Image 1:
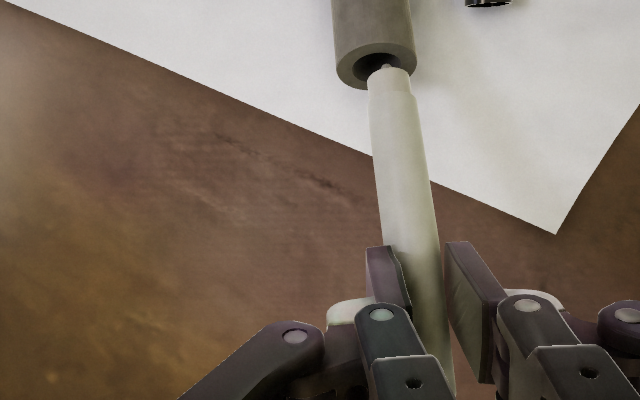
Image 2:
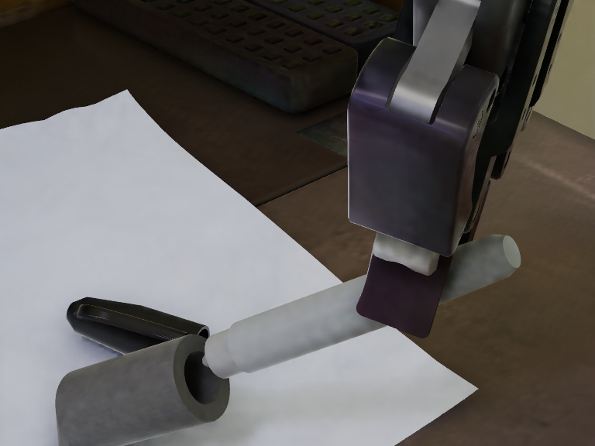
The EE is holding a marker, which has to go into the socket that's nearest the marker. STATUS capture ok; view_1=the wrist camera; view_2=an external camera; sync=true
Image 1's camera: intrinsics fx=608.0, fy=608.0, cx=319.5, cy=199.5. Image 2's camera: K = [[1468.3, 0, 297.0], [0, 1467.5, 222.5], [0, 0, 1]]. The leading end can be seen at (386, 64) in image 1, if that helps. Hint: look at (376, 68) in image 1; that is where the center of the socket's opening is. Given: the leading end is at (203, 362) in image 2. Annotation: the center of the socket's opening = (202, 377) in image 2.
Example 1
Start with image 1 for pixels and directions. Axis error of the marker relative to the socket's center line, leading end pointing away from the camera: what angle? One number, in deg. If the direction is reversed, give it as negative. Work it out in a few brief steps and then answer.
If it were straight, the marker would be seen about 55° from end-on
It's seen about 53° from end-on
Its tail end leans 55 - 53 = 2° closer to the camera, so its leading end points farther from the camera
Final answer: 2
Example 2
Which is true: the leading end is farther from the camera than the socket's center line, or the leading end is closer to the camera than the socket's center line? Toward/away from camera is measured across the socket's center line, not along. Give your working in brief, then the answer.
Image 1: leading end at (386, 64), socket at (376, 68)
Image 2: leading end at (203, 362), socket at (202, 377)
Let g be the gap along the axis, d the offset away from image 1's camera, and s the offset to the right in image 1
s ≈ 3.1 mm
In image 1 it looks -0.6 mm out along the axis: 0.82 g + 0.57 d - 0.01 s = -0.6
In image 2 it looks -4.4 mm across the axis (down is positive): 0.84 d - 0.54 s = -4.4
Solving: g = 1.6 mm, d = -3.2 mm
Final answer: Closer
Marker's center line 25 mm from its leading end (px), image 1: (394, 129)
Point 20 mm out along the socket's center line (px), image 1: (382, 119)
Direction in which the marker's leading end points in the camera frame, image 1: [-0.06, -0.90, 0.43]
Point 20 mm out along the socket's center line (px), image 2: (254, 362)
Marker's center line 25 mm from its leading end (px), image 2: (267, 339)
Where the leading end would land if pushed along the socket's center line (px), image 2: (200, 363)
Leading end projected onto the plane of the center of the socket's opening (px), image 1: (385, 61)
